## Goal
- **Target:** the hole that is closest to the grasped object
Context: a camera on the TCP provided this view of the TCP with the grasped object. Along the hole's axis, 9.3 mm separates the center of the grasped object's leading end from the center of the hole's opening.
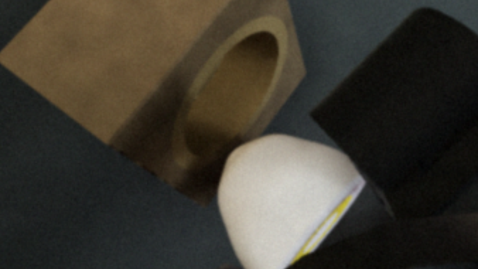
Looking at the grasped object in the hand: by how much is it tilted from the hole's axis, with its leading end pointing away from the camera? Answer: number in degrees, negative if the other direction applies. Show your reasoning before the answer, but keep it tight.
If it were straight, the grasped object would be seen about 69° from end-on
It's seen about 73° from end-on
Its rear end leans 73 - 69 = 4° away from the camera, so its leading end points towards the camera
Answer: -4

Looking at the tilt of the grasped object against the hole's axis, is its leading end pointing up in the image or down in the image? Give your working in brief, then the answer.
Leading end at (232, 153)
30 mm back along its center line: (316, 228)
If it were straight, that would be at (324, 216)
The difference has a component of 14.7 px down in the image
At about 4.02 px/mm, that's 14.7 / 4.02 = 3.7 mm
Its rear end leans asin(3.7 / 30) = 7° that way, so its leading end points up in the image
Answer: Up

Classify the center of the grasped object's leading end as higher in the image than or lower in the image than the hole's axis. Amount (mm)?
Lower, 13.4 mm

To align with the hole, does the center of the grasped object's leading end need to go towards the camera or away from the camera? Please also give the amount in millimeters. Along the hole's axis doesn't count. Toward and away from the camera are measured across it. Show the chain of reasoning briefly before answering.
Leading end at (232, 153), hole at (235, 95)
Gap along the axis ≈ 9.3 mm
Pushed straight in, it lands at (206, 134)
Its miss has a component of 0.8 px towards the camera
Scale that way ≈ 1.48 px/mm
Offset = 0.8 / 1.48 = 0.5 mm
Answer: Away, 0.5 mm

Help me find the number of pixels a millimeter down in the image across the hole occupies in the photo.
3.6

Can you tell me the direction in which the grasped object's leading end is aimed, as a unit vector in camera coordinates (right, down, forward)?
[-0.74, -0.61, 0.28]
